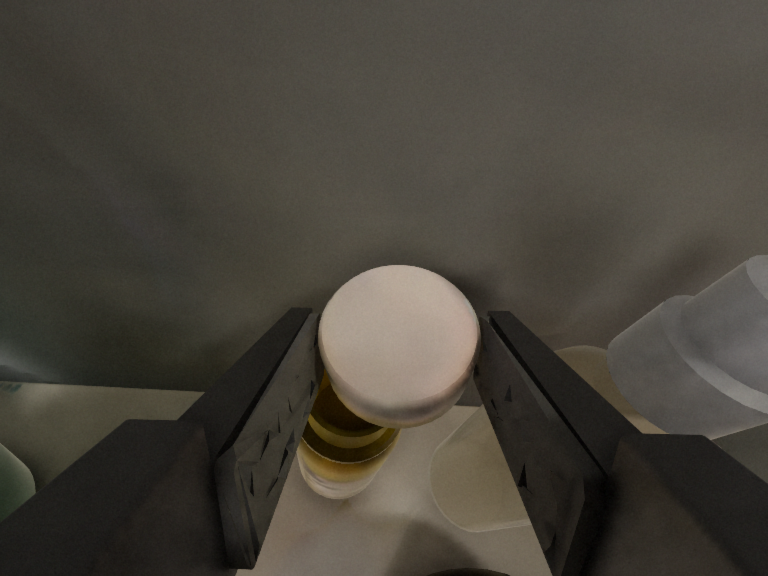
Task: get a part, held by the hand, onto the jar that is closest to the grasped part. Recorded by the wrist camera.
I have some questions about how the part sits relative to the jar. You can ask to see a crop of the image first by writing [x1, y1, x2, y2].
[270, 270, 510, 510]
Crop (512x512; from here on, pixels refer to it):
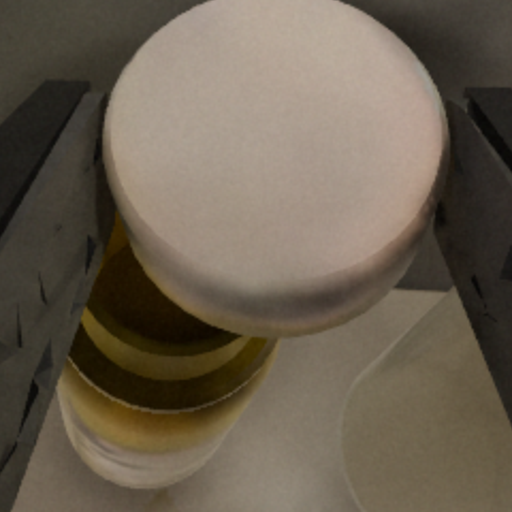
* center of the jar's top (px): (179, 245)
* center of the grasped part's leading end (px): (272, 181)
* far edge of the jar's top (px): (208, 158)
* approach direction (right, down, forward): [-0.15, 0.63, 0.76]
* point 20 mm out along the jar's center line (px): (195, 166)
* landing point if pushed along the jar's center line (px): (245, 252)
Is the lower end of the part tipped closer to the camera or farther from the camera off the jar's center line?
farther
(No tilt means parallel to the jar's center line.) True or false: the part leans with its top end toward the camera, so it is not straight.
True
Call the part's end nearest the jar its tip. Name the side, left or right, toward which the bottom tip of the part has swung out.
right
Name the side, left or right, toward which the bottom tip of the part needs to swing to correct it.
left
